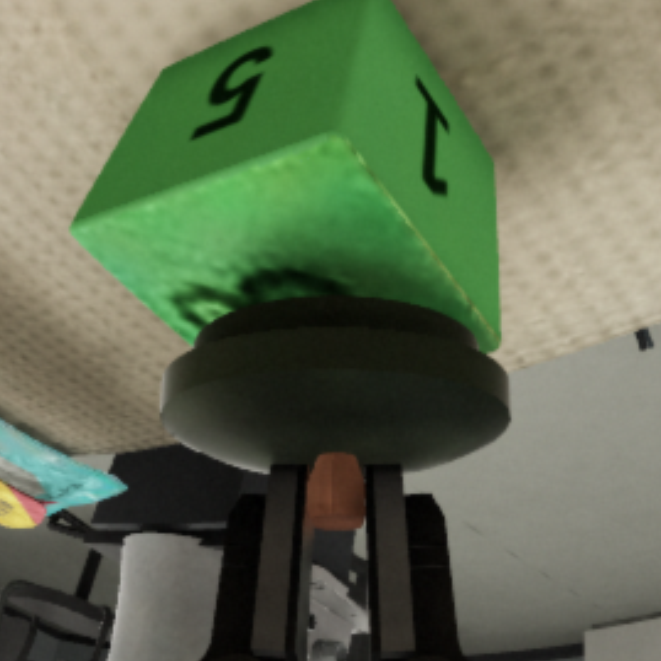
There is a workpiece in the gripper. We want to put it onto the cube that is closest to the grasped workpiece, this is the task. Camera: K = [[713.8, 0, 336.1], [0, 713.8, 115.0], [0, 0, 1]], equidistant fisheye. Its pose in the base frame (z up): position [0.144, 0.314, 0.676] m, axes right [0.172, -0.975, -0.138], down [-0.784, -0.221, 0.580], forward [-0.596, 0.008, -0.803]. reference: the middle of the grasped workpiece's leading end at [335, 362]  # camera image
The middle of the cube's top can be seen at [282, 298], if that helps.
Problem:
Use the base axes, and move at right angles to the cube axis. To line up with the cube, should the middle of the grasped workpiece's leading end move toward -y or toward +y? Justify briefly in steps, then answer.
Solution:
Move to the right ≈ -13.2 mm, along [0.02, -1.00, 0.00]
Move away from the viewer ≈ -1.3 mm, along [-1.00, -0.02, 0.00]
y: -13.2 × -1.0 + -1.3 × -0.02 = 13.2 mm
So: +y

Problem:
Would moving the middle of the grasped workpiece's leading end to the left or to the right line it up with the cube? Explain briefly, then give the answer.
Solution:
Leading end at [335, 362], cube at [282, 298]
Gap along the axis ≈ 12.2 mm
Pushed straight on, it lands at [344, 315]
Its miss has a component of 63.6 px to the right
Scale that way ≈ 4.84 px/mm
Offset = 63.6 / 4.84 = 13.1 mm
So: left

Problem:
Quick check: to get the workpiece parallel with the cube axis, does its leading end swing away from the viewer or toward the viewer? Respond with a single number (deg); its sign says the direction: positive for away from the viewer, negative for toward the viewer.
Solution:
10

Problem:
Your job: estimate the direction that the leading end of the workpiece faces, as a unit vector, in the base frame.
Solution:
[0.17, 0.16, -0.97]

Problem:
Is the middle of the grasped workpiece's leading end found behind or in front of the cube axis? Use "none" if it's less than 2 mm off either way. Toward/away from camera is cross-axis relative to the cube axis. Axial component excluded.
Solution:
none

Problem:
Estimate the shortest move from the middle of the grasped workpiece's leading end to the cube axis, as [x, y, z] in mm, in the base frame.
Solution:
[0.9, 13.2, 0.0]

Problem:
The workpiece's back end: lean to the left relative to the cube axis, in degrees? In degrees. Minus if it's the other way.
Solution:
-9

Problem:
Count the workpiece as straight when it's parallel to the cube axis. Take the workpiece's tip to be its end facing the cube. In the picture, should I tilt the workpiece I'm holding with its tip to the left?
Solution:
No

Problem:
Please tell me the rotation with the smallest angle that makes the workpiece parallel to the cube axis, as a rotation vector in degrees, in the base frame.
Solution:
[-9, 10, 0]

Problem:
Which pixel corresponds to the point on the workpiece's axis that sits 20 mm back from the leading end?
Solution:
[335, 459]

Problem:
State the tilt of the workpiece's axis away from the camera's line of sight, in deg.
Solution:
67

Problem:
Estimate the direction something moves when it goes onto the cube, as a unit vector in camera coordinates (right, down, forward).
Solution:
[0.14, -0.58, 0.80]

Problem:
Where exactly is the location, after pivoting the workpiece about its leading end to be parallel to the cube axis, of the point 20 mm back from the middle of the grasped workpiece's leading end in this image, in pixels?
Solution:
[320, 450]
